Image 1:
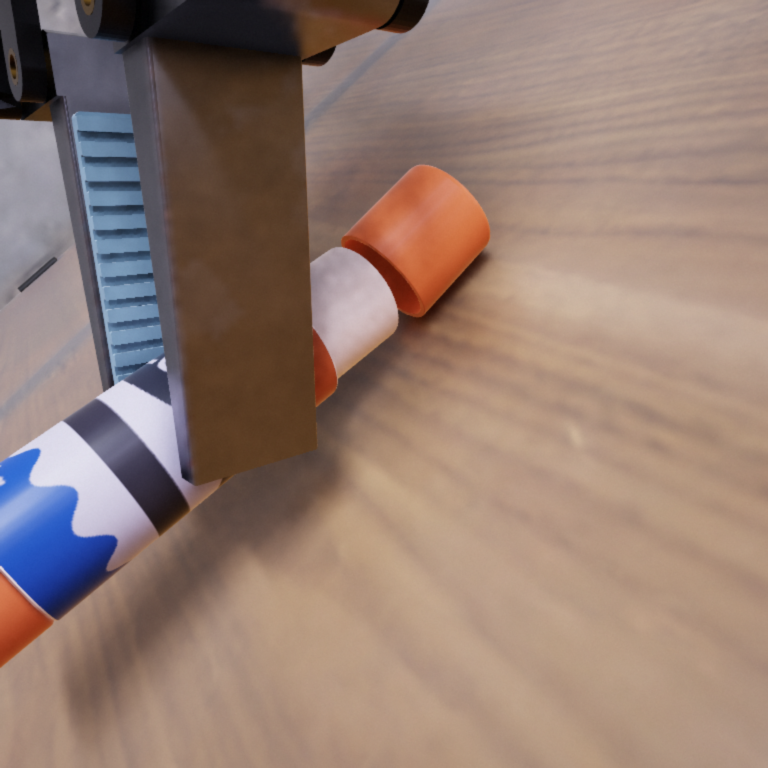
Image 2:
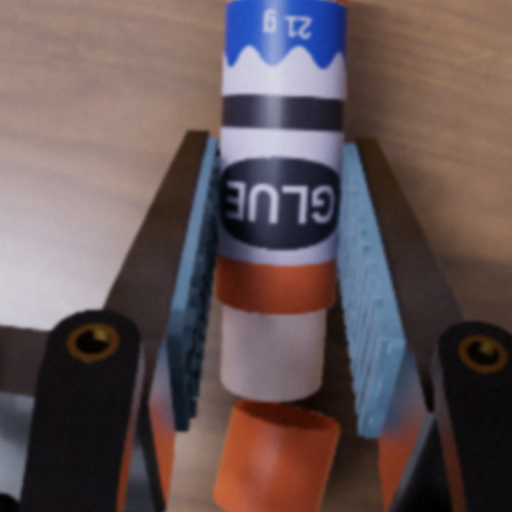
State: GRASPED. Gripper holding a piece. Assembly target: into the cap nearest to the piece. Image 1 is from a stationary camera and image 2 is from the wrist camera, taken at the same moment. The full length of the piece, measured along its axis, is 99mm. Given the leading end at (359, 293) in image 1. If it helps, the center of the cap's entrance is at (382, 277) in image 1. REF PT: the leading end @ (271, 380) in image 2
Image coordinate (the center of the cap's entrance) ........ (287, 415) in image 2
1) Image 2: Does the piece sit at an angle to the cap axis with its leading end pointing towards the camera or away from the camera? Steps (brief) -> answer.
If it were straight, the piece would be seen about 81° from end-on
It's seen about 66° from end-on
Its back end leans 81 - 66 = 15° towards the camera, so its leading end points away from the camera
Answer: away
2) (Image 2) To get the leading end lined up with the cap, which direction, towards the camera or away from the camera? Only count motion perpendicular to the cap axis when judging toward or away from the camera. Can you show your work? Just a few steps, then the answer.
Image 2: leading end at (271, 380), cap at (287, 415)
Image 1: leading end at (359, 293), cap at (382, 277)
Let g be the gap along the axis, d the offset away from image 2's camera, and s the offset to the right in image 2
s ≈ -5.6 mm
In image 2 it looks 7.1 mm out along the axis: 0.98 g + 0.21 d = 7.1
In image 1 it looks -1.2 mm across the axis (right is positive): 0.84 d - 0.55 s = -1.2
Solving: g = 8.3 mm, d = -5.1 mm
Answer: away
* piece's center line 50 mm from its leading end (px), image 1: (172, 433)
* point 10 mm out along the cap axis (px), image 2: (296, 375)
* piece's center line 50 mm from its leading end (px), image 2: (281, 161)
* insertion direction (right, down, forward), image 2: [-0.22, 0.95, -0.20]
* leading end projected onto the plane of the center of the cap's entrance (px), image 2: (263, 414)
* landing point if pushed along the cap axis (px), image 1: (385, 267)
